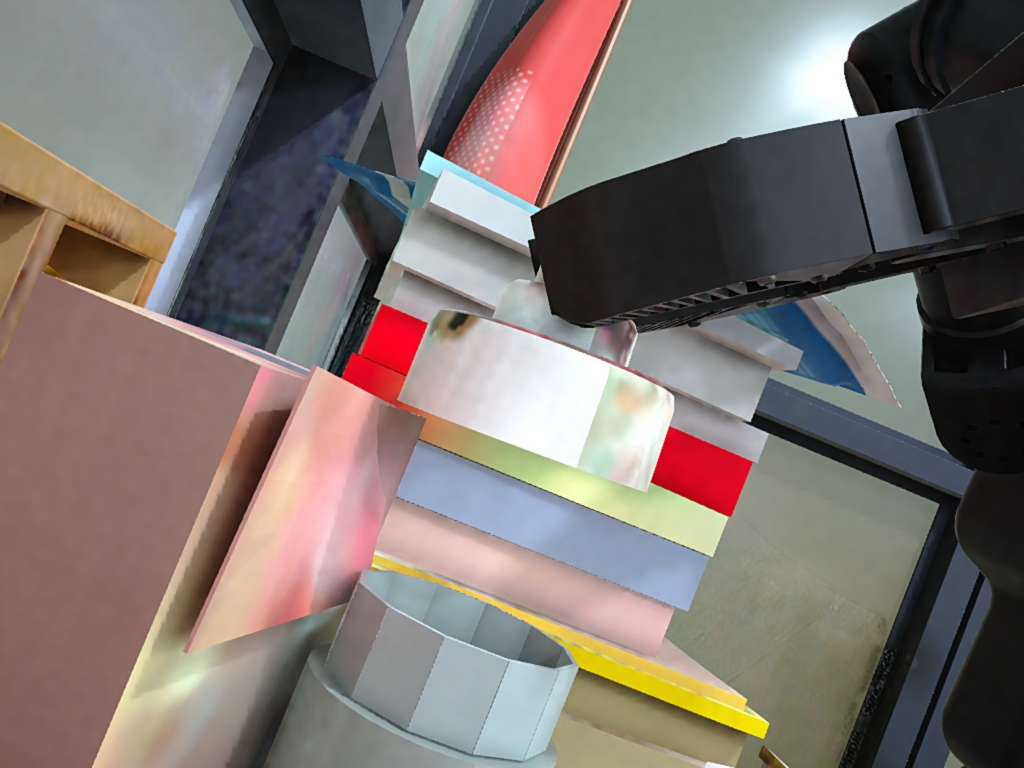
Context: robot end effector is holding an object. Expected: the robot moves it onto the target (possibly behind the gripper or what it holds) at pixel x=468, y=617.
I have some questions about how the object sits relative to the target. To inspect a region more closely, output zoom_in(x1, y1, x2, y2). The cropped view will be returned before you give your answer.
zoom_in(100, 208, 660, 768)
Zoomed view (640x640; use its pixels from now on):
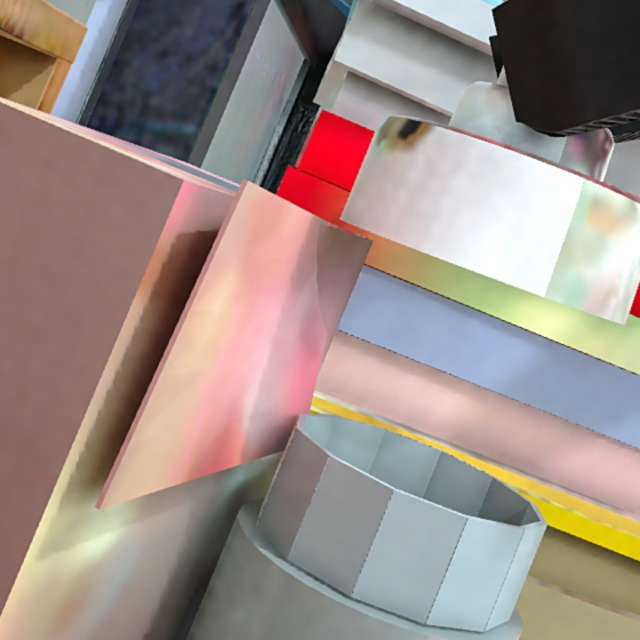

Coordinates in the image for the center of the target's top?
[421, 467]

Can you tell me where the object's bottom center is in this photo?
[481, 271]

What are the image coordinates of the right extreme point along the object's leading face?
[624, 324]

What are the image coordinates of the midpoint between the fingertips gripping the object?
[502, 87]

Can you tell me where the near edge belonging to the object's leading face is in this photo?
[479, 273]

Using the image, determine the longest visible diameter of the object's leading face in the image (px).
302 px

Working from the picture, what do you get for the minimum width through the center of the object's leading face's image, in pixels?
7 px

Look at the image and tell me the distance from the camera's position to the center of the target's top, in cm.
22.8 cm

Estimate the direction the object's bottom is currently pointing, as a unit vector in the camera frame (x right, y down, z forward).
[-0.35, 0.94, -0.04]

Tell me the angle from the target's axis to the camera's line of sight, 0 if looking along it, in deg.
79°

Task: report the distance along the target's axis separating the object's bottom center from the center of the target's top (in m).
0.0414 m

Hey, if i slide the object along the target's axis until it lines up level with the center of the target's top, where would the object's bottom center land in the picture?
[404, 461]

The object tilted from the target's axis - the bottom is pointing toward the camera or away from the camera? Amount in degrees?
0°

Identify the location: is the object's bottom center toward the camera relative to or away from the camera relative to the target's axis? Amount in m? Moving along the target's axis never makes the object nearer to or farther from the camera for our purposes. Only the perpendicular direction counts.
toward, 0.0005 m

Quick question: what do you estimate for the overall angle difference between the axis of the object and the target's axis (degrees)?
2°
